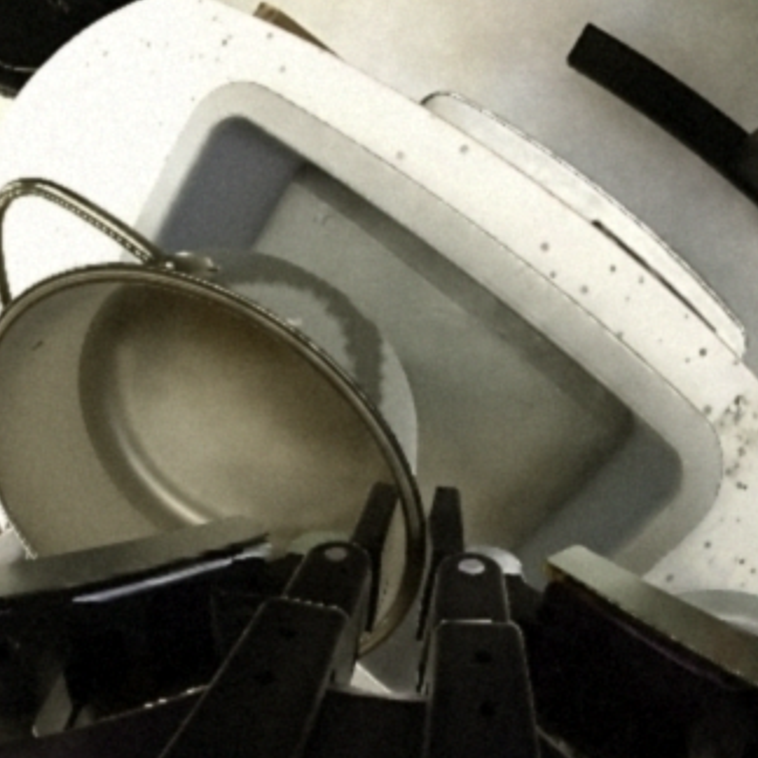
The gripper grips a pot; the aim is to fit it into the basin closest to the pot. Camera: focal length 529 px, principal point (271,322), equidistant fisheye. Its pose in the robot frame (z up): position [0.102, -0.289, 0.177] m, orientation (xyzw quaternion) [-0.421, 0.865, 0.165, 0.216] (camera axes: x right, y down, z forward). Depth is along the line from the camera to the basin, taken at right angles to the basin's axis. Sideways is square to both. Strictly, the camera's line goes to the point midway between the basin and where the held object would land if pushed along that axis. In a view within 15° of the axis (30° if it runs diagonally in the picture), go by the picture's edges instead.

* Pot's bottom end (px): (244,413)
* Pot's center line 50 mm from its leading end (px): (176,497)
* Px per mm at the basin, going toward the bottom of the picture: 2.6
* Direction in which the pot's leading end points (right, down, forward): [0.32, -0.31, 0.90]
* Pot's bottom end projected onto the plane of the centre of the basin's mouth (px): (287,394)
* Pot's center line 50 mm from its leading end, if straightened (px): (141,457)

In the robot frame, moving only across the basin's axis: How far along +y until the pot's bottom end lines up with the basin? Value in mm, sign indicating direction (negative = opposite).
-4.6

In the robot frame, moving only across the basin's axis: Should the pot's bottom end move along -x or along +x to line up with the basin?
-x

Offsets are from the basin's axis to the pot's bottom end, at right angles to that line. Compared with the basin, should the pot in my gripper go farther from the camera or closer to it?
It should go closer to the camera.

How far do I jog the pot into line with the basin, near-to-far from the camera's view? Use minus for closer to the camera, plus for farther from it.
-6.9 mm

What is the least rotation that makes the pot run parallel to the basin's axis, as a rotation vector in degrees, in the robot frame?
[-2, 16, 0]

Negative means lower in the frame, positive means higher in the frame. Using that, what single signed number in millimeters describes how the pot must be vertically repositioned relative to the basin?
-19.3 mm

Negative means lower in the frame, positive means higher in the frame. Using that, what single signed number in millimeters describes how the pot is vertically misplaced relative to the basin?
+19.3 mm

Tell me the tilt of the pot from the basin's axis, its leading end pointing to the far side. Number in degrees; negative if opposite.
3.5

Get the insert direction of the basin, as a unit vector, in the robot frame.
[0.00, 0.00, -1.00]

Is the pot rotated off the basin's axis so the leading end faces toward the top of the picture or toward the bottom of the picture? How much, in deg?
Up, 15.8 deg
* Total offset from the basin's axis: 20.5 mm
